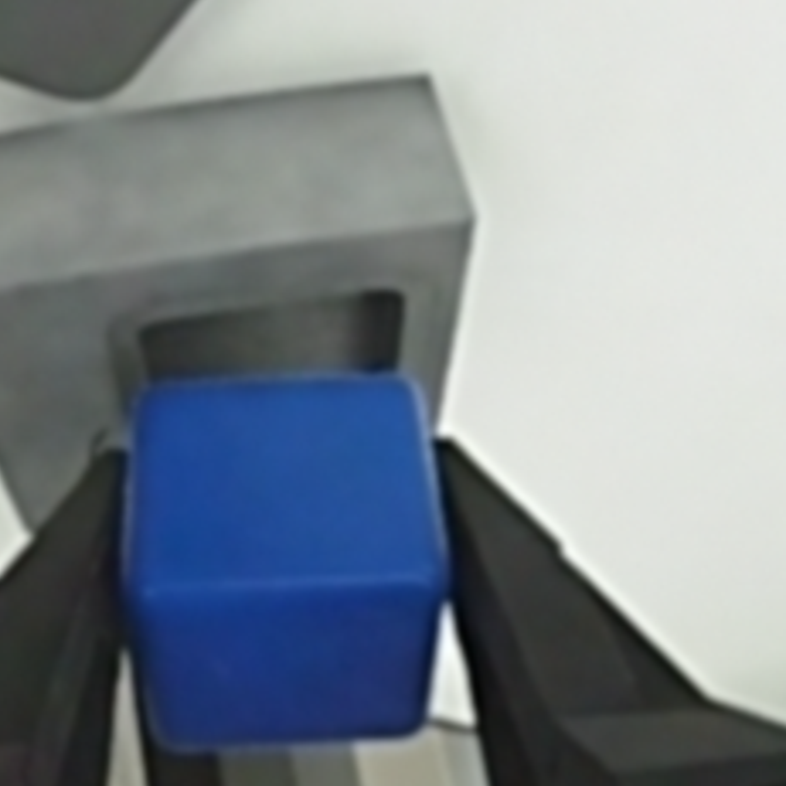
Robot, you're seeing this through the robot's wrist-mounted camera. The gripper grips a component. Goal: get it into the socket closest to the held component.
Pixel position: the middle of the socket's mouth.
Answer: (273, 377)
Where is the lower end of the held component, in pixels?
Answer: (278, 464)
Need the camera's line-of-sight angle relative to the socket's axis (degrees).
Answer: 58°
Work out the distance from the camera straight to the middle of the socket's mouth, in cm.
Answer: 20.5 cm
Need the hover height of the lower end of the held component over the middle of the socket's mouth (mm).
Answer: 18 mm
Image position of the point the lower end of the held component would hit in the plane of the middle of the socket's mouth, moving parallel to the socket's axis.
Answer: (260, 365)
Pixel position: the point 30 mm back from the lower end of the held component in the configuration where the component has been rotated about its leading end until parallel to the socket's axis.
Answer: (313, 647)
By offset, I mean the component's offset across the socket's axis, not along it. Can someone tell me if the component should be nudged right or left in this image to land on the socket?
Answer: It should be nudged right.
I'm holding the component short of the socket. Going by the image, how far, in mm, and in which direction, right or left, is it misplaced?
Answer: 2 mm, left
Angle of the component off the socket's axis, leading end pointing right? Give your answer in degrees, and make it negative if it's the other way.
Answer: 6
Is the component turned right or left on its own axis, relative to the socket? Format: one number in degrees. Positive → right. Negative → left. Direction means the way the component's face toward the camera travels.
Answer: 1
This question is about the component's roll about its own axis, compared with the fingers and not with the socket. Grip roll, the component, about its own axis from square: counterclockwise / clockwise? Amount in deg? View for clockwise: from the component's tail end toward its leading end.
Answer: Clockwise, 2°
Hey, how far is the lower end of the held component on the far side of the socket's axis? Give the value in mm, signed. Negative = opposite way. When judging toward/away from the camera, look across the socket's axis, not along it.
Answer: -5
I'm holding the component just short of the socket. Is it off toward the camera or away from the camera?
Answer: It's off toward the camera.
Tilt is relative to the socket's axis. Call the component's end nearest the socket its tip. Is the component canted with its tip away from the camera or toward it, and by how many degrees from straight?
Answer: Tip away from the camera, 16°
